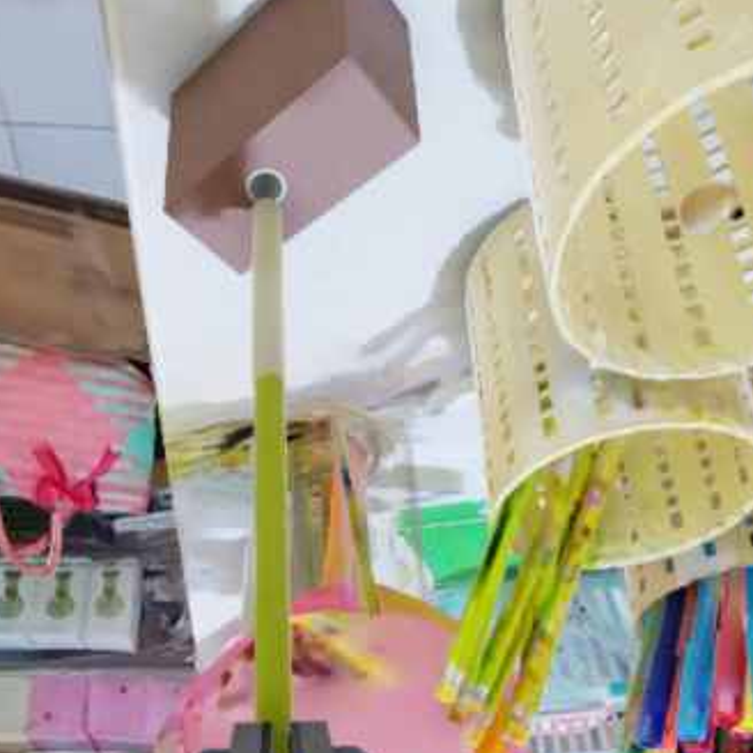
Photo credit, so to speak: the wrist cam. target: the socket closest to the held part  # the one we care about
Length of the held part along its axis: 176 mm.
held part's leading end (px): (266, 207)
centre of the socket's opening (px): (266, 187)
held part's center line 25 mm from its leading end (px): (267, 271)
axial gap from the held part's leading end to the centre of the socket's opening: 3.1 mm
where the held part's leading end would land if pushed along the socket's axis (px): (266, 198)
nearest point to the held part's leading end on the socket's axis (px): (266, 196)

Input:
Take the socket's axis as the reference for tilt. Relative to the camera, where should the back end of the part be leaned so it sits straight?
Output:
Away from the camera

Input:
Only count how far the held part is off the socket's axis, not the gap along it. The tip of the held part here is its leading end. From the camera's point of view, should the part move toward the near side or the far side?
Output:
Toward the near side.

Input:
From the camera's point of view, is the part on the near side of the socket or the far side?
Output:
The far side.

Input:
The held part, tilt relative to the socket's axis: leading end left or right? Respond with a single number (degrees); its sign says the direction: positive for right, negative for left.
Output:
-1
